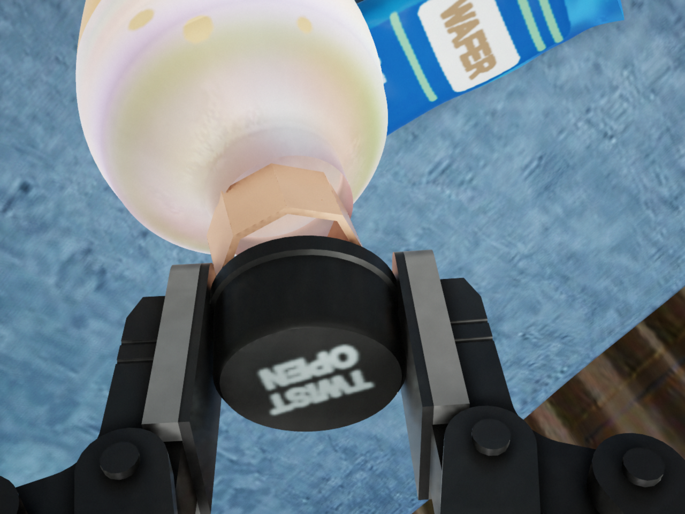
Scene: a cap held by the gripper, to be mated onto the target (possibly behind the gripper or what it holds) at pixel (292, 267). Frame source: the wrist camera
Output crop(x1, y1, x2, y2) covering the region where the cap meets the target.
crop(130, 80, 480, 430)
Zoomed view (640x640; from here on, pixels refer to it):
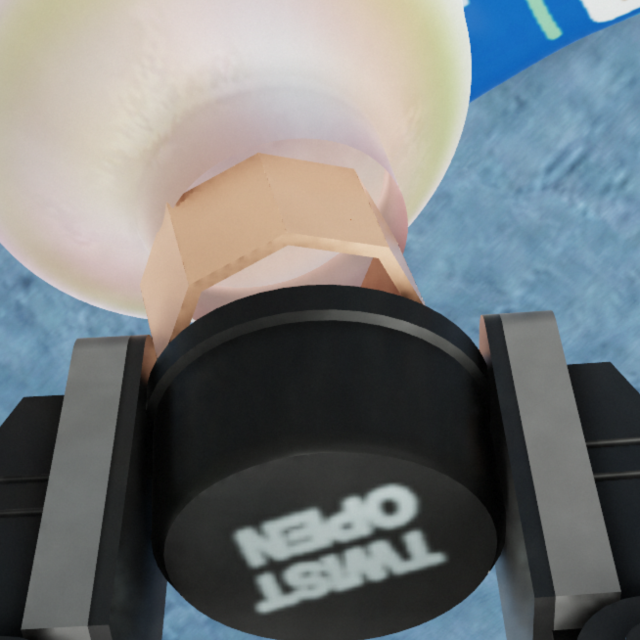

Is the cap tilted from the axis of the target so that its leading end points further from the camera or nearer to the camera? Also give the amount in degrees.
nearer, 4°

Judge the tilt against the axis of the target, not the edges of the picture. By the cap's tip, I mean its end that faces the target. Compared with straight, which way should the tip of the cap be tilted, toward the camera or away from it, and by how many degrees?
Away from the camera, 4°

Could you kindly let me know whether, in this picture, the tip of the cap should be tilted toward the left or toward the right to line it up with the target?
The tip should be tilted toward the left.

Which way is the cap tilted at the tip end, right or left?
Right

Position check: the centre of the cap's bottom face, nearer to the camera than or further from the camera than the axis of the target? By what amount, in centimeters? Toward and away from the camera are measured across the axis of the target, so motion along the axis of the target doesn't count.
further, 0.01 cm

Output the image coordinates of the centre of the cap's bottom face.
(320, 405)

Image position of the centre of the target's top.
(297, 343)

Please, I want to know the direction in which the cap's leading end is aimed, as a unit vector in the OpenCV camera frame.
[-0.06, -0.73, 0.68]

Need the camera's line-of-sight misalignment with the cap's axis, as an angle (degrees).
50°

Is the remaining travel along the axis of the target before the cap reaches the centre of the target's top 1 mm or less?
no

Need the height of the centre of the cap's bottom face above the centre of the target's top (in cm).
0.93 cm

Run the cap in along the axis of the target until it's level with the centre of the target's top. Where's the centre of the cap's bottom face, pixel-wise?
(298, 343)

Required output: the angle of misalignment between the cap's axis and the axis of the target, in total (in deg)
13°
